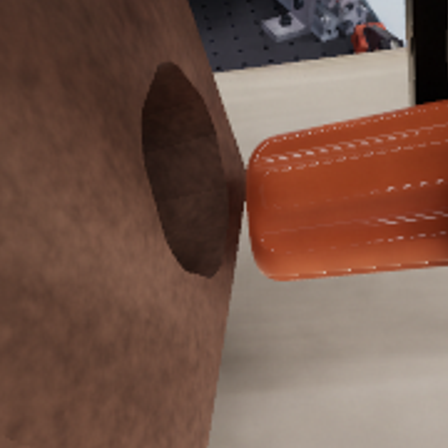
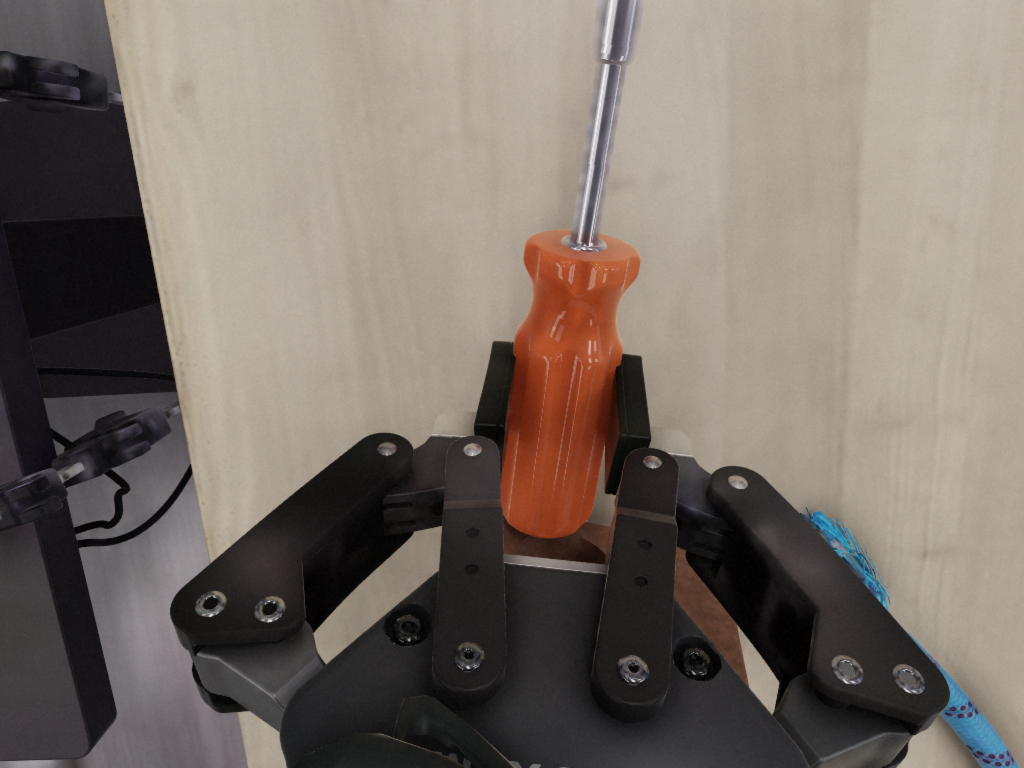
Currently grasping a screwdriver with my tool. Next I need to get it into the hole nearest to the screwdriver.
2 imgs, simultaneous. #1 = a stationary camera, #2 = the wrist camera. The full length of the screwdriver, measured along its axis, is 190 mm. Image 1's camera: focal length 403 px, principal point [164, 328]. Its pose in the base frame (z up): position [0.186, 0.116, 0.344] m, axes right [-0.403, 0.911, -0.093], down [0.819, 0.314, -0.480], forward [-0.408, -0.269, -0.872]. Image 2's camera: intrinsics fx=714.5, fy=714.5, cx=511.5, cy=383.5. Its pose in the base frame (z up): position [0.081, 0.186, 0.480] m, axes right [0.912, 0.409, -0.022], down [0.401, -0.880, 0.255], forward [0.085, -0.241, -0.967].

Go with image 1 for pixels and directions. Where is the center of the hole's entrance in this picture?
[194, 178]
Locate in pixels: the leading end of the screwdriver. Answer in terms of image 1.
[251, 216]
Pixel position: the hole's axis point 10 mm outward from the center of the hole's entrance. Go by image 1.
[252, 164]
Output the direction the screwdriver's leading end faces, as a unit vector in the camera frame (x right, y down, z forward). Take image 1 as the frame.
[-0.94, 0.06, 0.32]
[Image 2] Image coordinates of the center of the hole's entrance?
[564, 577]
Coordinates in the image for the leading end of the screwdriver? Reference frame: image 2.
[542, 515]
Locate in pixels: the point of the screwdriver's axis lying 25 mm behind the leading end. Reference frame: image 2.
[552, 446]
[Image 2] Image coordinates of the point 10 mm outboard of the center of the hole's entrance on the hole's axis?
[572, 554]
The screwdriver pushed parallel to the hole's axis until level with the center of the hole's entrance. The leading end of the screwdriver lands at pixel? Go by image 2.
[539, 523]
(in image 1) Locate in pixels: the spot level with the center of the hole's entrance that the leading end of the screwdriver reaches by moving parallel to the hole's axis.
[233, 219]
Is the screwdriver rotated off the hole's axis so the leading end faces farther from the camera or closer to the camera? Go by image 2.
Closer
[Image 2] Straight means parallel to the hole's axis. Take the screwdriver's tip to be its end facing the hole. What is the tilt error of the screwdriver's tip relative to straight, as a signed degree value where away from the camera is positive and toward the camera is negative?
-6°
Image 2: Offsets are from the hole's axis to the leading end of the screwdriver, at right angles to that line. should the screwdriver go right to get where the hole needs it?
yes
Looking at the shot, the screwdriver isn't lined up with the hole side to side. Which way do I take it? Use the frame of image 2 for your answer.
Right
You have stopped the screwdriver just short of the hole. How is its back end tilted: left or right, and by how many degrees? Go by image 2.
Left, 7°
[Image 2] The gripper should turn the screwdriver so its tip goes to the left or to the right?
So the tip goes to the left.
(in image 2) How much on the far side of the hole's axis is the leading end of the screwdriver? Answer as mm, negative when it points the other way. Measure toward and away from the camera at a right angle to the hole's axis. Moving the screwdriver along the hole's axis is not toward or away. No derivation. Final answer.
17.0
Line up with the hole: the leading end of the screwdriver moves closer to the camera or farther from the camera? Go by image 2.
Closer
